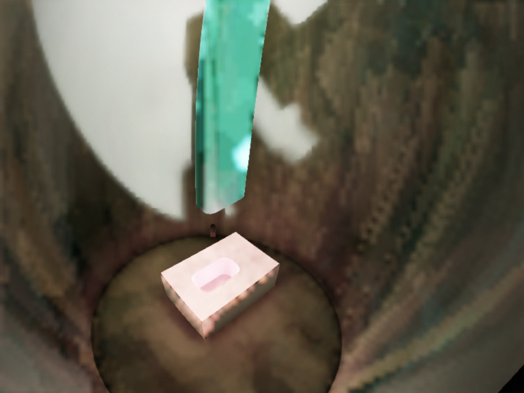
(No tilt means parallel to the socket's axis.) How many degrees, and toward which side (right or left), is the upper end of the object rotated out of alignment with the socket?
2° to the right
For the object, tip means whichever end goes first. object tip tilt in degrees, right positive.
-2
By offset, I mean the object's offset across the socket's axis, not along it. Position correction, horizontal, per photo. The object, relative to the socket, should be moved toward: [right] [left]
Left
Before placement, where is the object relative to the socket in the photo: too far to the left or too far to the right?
It's too far to the right.
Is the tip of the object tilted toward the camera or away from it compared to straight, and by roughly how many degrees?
Away from the camera, 8°
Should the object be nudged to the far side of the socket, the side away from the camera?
No
